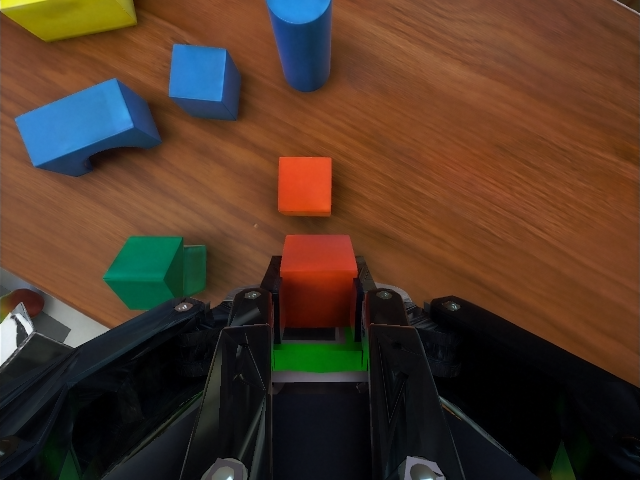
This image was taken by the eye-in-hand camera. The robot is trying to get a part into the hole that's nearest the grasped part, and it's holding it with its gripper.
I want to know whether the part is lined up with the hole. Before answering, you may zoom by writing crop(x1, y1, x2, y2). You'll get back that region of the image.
crop(230, 200, 410, 380)
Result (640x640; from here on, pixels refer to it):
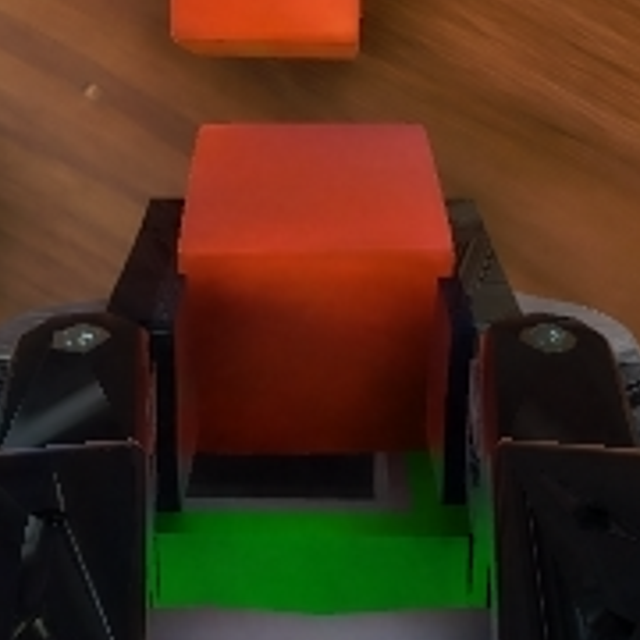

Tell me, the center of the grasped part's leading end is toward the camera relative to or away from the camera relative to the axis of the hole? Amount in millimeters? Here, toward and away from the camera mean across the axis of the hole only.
6.9 mm away

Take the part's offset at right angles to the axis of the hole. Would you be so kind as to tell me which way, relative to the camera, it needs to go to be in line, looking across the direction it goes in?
Toward the camera

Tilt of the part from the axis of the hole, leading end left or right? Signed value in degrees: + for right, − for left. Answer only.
1

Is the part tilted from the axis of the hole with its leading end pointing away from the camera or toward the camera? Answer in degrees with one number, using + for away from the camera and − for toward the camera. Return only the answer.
14

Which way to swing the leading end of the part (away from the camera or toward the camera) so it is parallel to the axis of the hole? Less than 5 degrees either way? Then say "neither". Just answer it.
toward

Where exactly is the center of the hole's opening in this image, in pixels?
[260, 428]

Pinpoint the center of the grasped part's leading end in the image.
[311, 371]

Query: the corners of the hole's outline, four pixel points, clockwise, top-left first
[158, 371], [377, 374], [390, 500], [114, 496]

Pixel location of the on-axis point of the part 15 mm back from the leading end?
[312, 274]

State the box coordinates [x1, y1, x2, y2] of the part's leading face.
[187, 301, 438, 456]

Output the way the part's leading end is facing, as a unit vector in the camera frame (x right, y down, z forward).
[-0.01, 0.89, 0.46]

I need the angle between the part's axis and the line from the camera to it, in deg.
51

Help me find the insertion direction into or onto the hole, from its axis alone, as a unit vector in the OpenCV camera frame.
[-0.01, 0.97, 0.22]

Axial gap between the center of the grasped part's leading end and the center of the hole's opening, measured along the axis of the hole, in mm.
4.4 mm

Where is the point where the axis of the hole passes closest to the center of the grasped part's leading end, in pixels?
[260, 395]

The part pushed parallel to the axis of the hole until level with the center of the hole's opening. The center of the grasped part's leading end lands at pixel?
[311, 402]

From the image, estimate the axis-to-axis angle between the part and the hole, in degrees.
14
